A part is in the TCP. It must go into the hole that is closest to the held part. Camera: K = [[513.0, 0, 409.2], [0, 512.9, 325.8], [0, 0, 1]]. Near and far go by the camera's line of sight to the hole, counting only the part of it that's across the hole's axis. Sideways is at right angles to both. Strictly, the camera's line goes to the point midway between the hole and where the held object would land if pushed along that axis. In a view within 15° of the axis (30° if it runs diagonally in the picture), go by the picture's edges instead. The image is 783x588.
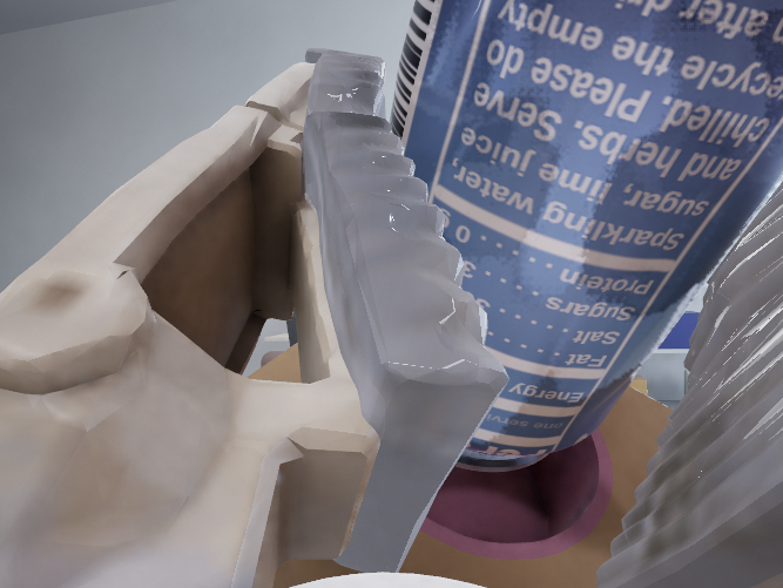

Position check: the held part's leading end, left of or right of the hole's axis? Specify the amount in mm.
8.1 mm left
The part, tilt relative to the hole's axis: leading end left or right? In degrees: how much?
1° left
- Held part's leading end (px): (464, 383)
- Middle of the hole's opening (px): (479, 424)
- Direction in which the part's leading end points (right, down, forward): [-0.23, 0.75, 0.62]
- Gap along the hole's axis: 13.5 mm
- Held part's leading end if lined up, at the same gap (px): (494, 392)
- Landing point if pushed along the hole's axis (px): (450, 416)
